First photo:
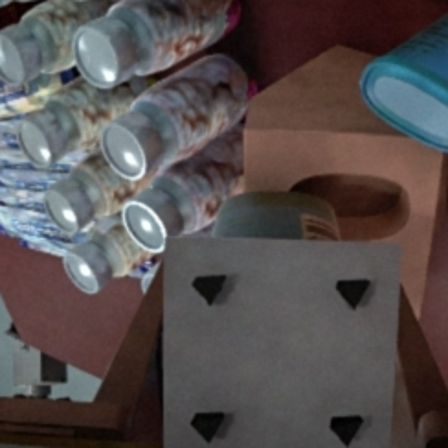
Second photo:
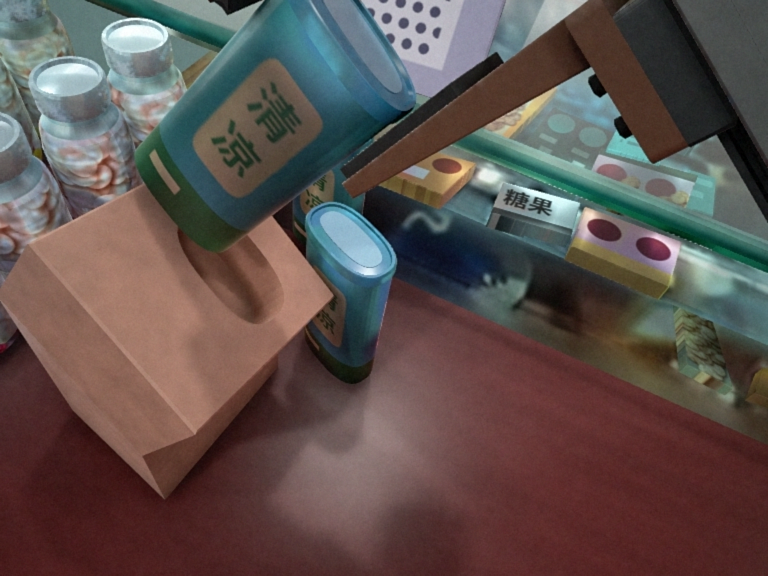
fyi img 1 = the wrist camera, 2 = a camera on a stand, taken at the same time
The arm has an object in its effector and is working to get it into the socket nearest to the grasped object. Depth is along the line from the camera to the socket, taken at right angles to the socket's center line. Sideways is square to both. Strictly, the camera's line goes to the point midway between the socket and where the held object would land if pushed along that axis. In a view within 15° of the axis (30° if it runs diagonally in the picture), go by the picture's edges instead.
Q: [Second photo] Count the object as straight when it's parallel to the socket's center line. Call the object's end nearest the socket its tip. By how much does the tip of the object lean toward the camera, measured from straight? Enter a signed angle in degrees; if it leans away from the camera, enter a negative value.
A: 5°
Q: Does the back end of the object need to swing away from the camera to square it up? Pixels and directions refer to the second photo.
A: No
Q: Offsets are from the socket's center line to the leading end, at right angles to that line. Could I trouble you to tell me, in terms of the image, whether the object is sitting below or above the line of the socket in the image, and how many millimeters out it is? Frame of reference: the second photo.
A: Above, 24 mm
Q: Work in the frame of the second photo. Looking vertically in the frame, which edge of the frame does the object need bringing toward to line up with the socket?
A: The bottom edge
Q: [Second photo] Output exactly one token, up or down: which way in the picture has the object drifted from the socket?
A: up
